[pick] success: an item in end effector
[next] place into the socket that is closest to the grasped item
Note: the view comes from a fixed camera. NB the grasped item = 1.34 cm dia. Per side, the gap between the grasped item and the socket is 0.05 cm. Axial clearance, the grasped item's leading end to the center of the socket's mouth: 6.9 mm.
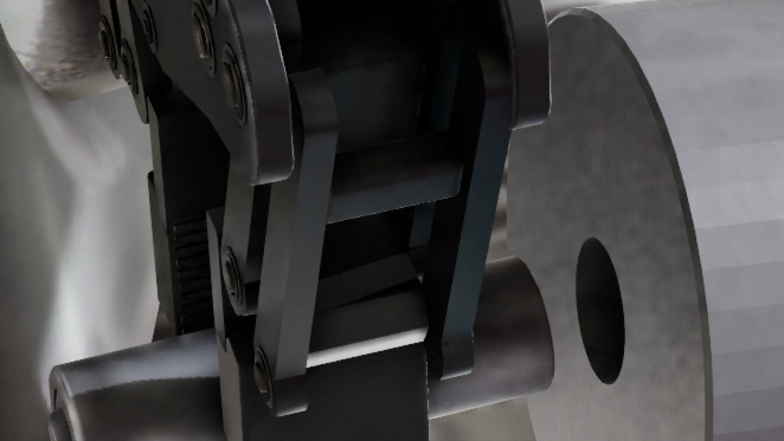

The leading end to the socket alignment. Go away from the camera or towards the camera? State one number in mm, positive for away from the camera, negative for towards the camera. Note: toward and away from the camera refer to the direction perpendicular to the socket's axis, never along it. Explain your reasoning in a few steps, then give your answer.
Leading end at (533, 321), socket at (599, 311)
Gap along the axis ≈ 6.9 mm
Pushed straight in, it lands at (601, 313)
Its miss has a component of 0.8 px towards the camera
Scale that way ≈ 3.17 px/mm
Offset = 0.8 / 3.17 = 0.3 mm
Answer: 0.3
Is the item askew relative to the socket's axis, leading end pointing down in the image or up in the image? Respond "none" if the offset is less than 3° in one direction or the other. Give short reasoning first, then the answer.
Leading end at (533, 321)
30 mm back along its center line: (237, 394)
If it were straight, that would be at (234, 359)
The difference has a component of 34.9 px down in the image
At about 10.52 px/mm, that's 34.9 / 10.52 = 3.3 mm
Its rear end leans asin(3.3 / 30) = 6° that way, so its leading end points up in the image
Answer: Up
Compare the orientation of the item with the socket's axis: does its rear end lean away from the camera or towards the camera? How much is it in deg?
Away, 3°
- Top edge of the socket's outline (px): (590, 237)
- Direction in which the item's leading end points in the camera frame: [0.94, -0.21, 0.28]
